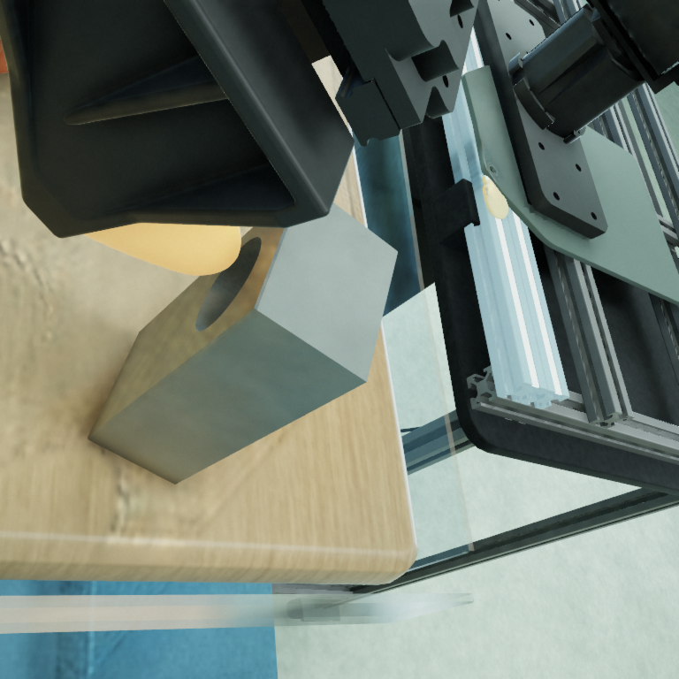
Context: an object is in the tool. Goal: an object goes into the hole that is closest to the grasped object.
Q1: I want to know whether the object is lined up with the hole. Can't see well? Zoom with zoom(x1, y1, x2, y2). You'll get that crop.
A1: zoom(130, 150, 390, 410)
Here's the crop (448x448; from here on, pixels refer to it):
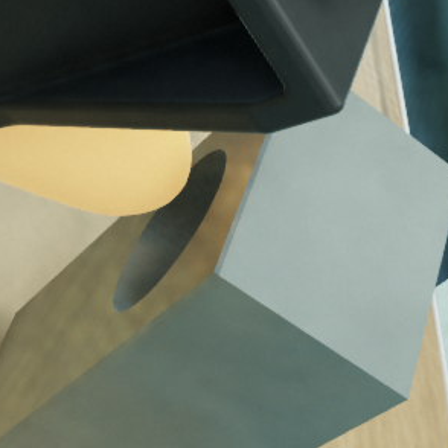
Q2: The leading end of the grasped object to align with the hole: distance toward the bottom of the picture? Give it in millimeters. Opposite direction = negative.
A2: 5.6
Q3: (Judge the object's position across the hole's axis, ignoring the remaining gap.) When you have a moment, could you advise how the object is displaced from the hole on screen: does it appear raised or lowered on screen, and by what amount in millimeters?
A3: Raised, 5.6 mm
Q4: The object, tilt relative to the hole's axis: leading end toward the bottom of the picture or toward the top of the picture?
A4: Down
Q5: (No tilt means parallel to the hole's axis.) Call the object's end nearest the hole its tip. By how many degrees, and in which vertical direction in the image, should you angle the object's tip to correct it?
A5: 3° up
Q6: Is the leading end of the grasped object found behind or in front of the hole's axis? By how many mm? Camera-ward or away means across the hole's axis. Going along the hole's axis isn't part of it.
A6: In front, 1.1 mm
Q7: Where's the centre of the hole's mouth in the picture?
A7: (168, 229)
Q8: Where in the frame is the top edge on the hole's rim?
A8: (222, 149)
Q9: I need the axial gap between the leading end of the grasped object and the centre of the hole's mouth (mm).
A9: 2.2 mm
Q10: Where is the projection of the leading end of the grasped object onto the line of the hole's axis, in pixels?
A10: (156, 221)
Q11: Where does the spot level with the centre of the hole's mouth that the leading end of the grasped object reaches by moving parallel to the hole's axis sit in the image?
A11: (191, 199)
